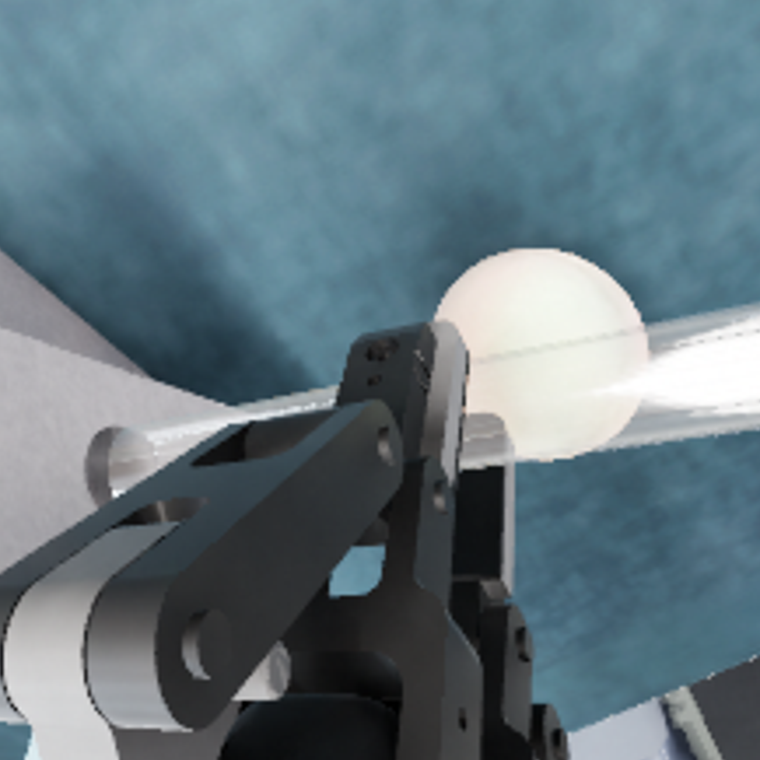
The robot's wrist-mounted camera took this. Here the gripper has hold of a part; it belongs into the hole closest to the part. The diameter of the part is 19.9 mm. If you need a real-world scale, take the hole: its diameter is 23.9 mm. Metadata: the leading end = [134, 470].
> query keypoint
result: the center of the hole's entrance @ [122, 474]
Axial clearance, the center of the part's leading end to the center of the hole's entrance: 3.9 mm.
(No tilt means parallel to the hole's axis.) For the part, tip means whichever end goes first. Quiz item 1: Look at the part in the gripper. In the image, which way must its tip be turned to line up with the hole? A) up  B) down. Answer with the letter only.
B
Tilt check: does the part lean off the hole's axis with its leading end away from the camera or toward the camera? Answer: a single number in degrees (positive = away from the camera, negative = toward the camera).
-3
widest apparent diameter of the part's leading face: 88 px
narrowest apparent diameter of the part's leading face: 53 px
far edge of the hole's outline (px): [153, 462]
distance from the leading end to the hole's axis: 0.1 mm
